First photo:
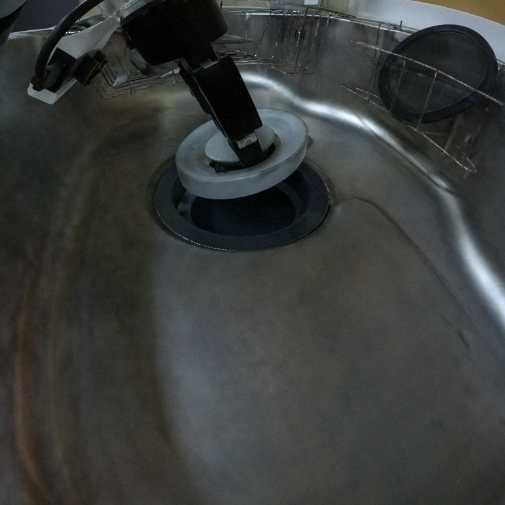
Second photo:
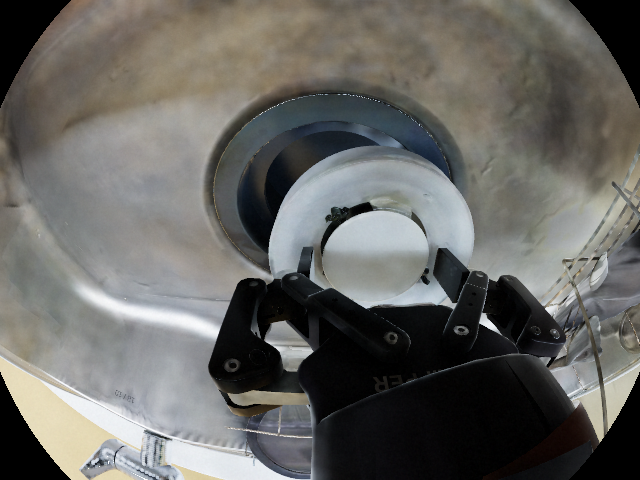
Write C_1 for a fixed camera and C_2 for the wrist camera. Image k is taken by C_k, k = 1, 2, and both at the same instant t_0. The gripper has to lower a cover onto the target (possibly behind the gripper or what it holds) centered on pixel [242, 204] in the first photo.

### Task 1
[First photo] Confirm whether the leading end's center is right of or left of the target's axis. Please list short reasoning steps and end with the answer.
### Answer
Leading end at (240,152), target at (242,204)
Gap along the axis ≈ 51.6 mm
Pushed straight on, it lands at (239,189)
Its miss has a component of 2.9 px left
Scale that way ≈ 0.86 px/mm
Offset = 2.9 / 0.86 = 3.4 mm
Final answer: left
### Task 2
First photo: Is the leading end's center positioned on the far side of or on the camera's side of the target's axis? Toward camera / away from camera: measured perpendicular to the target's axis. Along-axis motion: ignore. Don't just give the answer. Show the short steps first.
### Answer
The first photo: leading end at (240,152), target at (242,204)
The second photo: leading end at (374,246), target at (334,196)
Let g be the gap along the axis, d the offset away from the first photo's camera, and s the offset to the right in the first photo
s ≈ -3.3 mm
In the first photo it looks 58.2 mm out along the axis: 0.77 g + 0.64 d = 58.2
In the second photo it looks 27.9 mm across the axis (right is positive): 0.92 d - 0.39 s = 27.9
Solving: g = 51.5 mm, d = 28.9 mm
Final answer: far side
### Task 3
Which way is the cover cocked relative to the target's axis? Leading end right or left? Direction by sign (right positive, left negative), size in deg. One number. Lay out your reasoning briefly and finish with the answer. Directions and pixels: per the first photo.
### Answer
Leading end at (240,152)
10 mm back along its center line: (237,144)
If it were straight, that would be at (240,144)
The difference has a component of 2.3 px left
At about 0.94 px/mm, that's 2.3 / 0.94 = 2.4 mm
Its tail end leans asin(2.4 / 10) = 14° that way, so its leading end points right
Final answer: +14
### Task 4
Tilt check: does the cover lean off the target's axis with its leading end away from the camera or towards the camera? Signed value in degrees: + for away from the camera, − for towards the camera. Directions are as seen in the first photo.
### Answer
+6
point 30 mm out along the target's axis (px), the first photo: (242,183)
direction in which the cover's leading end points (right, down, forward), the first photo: [0.21, 0.54, 0.81]
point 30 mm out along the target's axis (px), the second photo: (335,219)
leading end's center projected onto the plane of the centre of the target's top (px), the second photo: (366,203)
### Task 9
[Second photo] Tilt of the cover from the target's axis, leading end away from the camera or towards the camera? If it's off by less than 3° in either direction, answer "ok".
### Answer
away
